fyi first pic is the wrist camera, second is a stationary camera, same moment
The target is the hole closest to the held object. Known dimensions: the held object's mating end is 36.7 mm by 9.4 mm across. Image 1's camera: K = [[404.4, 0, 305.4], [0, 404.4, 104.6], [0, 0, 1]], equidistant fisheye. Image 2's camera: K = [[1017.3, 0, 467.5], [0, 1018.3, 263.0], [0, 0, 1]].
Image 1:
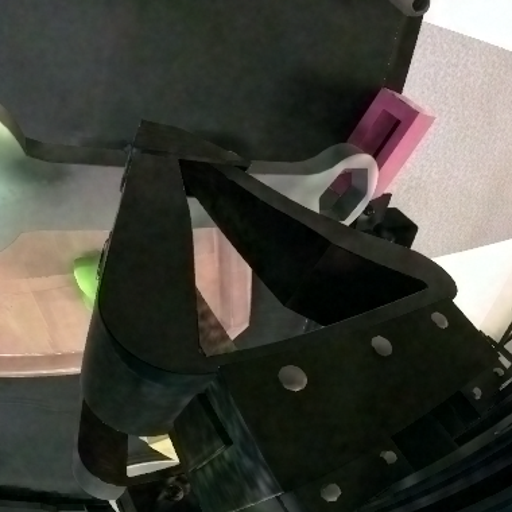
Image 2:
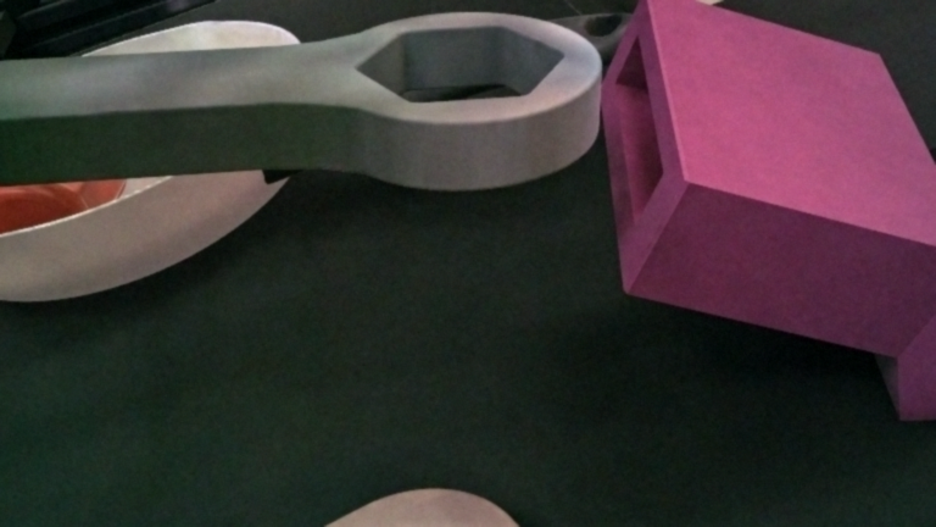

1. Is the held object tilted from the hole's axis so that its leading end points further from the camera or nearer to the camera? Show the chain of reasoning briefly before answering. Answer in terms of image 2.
If it were straight, the held object would be seen about 76° from end-on
It's seen about 79° from end-on
Its tail end leans 79 - 76 = 3° further from the camera, so its leading end points nearer to the camera
=> nearer

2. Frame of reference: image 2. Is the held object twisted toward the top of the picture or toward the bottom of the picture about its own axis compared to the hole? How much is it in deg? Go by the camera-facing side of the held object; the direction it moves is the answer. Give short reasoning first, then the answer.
Across its leading end, its midline runs from [596, 116] to [599, 52]
Matched to the hole, that would run from [595, 113] to [600, 54]
So it's rolled about 10° toward the top of the picture
=> 10 deg up

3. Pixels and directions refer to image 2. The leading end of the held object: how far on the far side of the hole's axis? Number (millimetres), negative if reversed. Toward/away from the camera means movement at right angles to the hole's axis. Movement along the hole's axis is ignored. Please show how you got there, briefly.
Image 2: leading end at [597, 85], hole at [636, 123]
Image 1: leading end at [365, 189], hole at [369, 149]
Let g be the gap along the axis, d the offset away from image 2's camera, and s the offset downward in image 2
s ≈ -3.8 mm
In image 2 it looks 6.4 mm out along the axis: 0.96 g + 0.29 d = 6.4
In image 1 it looks 16.7 mm across the axis (down is positive): -0.99 d - 0.16 s = 16.7
Solving: g = 11.6 mm, d = -16.3 mm
=> -16.3

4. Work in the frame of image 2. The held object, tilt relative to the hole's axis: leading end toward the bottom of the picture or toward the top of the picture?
up

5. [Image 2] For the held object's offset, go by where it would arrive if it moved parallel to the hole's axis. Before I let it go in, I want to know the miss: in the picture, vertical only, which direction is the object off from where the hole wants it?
Up

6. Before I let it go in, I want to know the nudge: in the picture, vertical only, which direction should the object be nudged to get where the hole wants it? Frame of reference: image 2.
Down

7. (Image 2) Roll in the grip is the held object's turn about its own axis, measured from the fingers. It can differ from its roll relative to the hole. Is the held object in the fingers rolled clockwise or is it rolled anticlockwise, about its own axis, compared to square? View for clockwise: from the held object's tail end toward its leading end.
anticlockwise
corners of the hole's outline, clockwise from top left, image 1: [383, 108], [401, 121], [354, 188], [338, 175]
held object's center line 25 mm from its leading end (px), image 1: [325, 190]
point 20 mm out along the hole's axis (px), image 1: [353, 150]
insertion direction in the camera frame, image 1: [0.46, 0.08, 0.88]
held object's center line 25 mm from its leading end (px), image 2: [413, 95]
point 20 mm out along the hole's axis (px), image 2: [512, 90]
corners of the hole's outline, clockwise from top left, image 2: [637, 33], [663, 173], [634, 226], [614, 84]
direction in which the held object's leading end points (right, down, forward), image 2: [1.00, -0.07, 0.06]
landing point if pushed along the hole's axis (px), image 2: [677, 106]
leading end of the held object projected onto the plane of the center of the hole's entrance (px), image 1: [373, 186]
